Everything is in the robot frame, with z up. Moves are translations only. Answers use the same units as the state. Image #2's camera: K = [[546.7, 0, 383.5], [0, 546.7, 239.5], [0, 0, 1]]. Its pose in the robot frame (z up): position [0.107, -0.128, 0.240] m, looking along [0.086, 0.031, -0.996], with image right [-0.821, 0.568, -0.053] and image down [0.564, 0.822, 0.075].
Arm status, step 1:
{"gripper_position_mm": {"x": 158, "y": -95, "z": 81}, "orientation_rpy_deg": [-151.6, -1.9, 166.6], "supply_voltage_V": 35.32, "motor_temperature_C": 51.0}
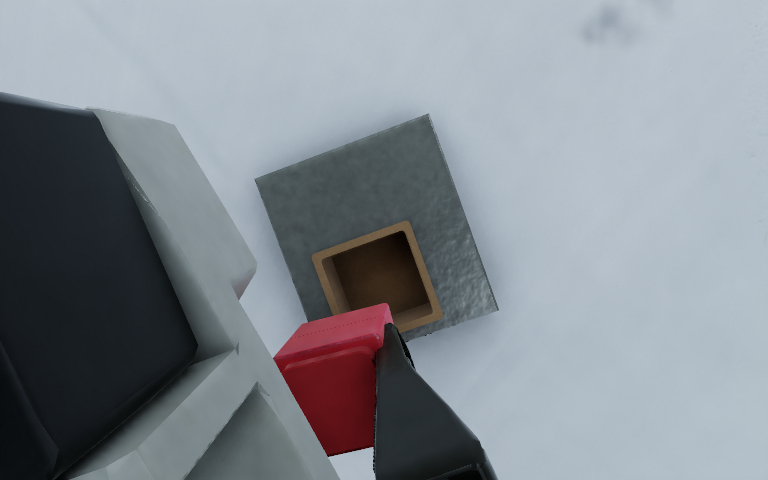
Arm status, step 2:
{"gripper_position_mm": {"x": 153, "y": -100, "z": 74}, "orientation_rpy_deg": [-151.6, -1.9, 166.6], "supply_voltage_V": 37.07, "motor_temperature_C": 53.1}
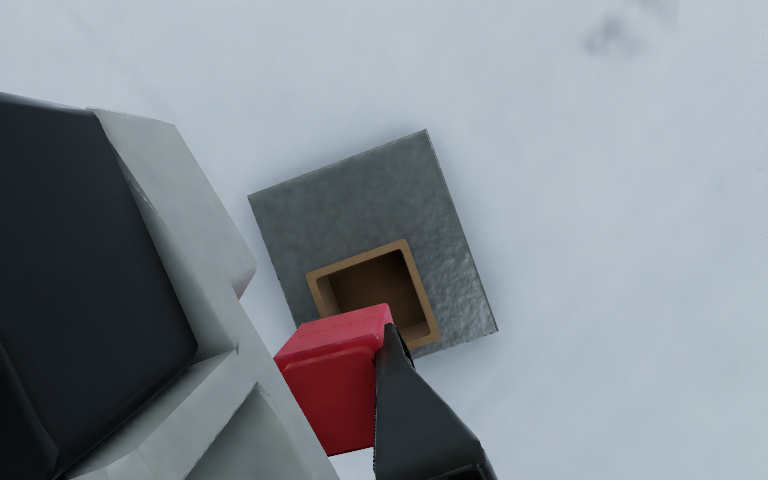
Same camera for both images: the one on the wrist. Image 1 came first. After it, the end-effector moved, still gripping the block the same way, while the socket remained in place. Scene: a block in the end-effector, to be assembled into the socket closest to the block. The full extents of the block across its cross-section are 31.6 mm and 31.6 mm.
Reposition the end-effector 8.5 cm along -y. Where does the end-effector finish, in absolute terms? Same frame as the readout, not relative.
{"x": 153, "y": -185, "z": 74}

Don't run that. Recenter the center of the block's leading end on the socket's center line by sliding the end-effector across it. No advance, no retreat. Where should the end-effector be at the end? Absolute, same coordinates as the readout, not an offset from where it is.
{"x": 142, "y": -108, "z": 74}
